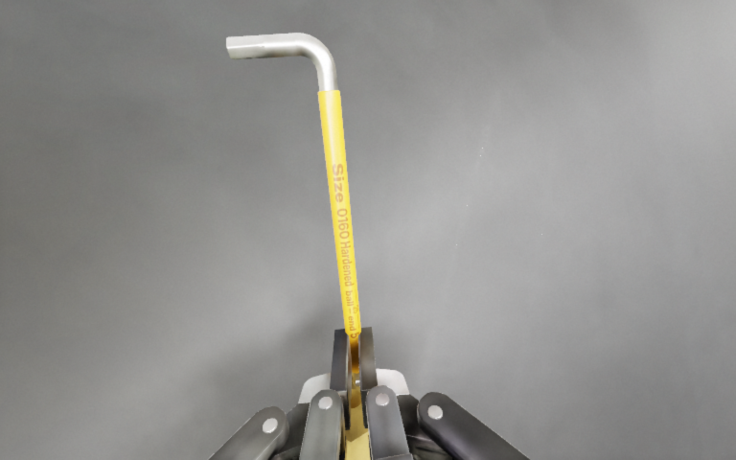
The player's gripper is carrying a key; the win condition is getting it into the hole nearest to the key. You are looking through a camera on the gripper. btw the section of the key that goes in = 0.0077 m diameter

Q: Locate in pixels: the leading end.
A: (358, 383)
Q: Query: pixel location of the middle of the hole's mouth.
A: (351, 398)
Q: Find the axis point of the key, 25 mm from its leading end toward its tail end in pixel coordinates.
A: (354, 347)
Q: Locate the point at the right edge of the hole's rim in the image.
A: (362, 398)
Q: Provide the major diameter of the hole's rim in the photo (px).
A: 22
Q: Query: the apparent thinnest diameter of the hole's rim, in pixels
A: 19
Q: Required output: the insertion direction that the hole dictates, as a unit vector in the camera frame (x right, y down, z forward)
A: [-0.01, 0.93, 0.36]
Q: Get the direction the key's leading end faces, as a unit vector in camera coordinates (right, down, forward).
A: [0.06, 0.92, 0.39]
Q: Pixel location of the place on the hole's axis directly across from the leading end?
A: (351, 396)
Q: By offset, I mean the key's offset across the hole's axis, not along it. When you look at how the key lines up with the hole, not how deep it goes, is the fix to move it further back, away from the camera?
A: No
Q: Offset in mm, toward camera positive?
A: -8 mm
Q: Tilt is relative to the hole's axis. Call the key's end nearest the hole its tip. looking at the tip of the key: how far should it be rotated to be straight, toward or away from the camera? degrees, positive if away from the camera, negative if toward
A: -2°
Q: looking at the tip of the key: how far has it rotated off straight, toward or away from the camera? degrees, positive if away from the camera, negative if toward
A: +2°
